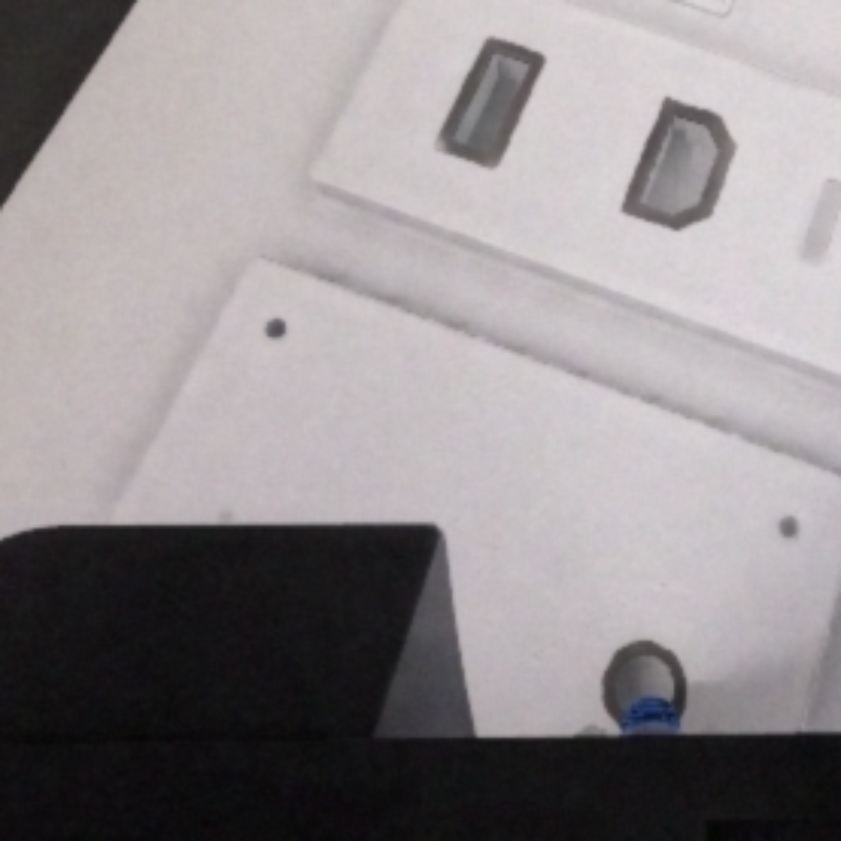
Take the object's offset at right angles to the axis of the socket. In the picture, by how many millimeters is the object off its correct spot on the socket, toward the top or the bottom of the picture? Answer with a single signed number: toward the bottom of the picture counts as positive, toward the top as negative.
+4.4 mm
